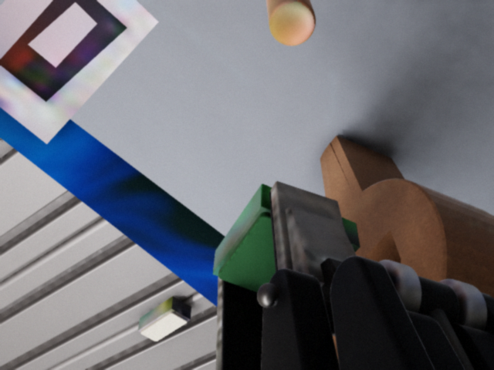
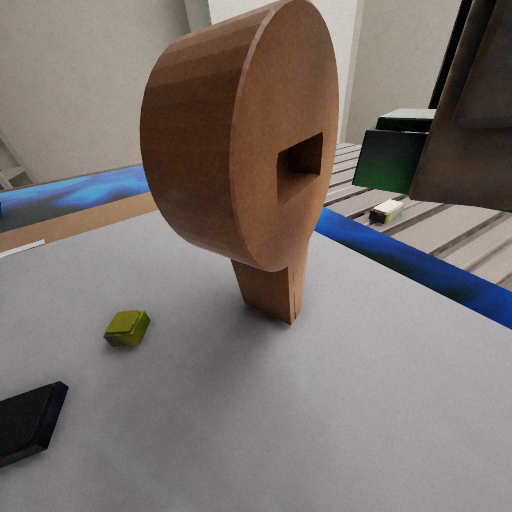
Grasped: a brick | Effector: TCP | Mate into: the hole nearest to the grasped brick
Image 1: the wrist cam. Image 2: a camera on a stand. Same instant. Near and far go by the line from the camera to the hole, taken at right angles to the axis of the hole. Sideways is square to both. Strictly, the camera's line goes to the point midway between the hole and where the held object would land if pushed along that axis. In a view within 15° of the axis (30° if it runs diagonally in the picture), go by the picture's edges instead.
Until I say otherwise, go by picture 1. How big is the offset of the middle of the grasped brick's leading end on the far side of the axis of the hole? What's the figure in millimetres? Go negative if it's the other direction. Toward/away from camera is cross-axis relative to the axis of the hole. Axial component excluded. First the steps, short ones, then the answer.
Picture 1: leading end at (329, 269), hole at (364, 280)
Picture 2: leading end at (375, 141), hole at (303, 166)
Let g be the gap along the axis, d the offset away from picture 1's camera, and s the offset downward in picture 1
s ≈ 0.0 mm
In picture 1 it looks 11.1 mm out along the axis: 0.83 g + 0.55 d = 11.1
In picture 2 it looks -6.5 mm across the axis (down is positive): 0.53 d - 0.85 s = -6.5
Solving: g = 21.5 mm, d = -12.3 mm
=> -12.3
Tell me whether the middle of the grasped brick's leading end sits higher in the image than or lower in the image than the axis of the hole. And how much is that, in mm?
0.0 mm
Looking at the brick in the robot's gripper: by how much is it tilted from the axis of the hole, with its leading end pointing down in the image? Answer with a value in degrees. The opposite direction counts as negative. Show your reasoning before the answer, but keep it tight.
Leading end at (329, 269)
30 mm back along its center line: (241, 235)
If it were straight, that would be at (240, 241)
The difference has a component of 6.3 px up in the image
At about 3.47 px/mm, that's 6.3 / 3.47 = 1.8 mm
Its tail end leans asin(1.8 / 30) = 3° that way, so its leading end points down in the image
=> 3
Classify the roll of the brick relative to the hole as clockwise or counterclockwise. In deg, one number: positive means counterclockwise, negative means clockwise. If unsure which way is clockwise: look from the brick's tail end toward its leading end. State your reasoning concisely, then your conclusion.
Across its leading end, its midline runs from (302, 297) to (359, 237)
Matched to the hole, that would run from (302, 298) to (358, 235)
So it's rolled about 2° clockwise
=> -2
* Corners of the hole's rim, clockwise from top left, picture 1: (390, 229), (403, 265), (340, 328), (332, 292)
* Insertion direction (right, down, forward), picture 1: [0.90, 0.32, 0.30]
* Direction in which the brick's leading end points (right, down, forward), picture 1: [0.89, 0.37, 0.26]
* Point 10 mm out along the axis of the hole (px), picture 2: (333, 168)
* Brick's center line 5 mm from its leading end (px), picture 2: (399, 143)
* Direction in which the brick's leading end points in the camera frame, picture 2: [-0.83, -0.33, 0.46]
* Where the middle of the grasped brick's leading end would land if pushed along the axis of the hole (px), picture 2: (292, 141)
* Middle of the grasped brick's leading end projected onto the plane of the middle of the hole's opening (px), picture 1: (385, 286)
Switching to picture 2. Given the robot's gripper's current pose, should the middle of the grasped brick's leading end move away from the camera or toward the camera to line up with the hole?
Away
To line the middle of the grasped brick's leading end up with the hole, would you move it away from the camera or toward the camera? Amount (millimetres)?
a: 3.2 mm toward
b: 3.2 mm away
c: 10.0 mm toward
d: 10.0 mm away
d
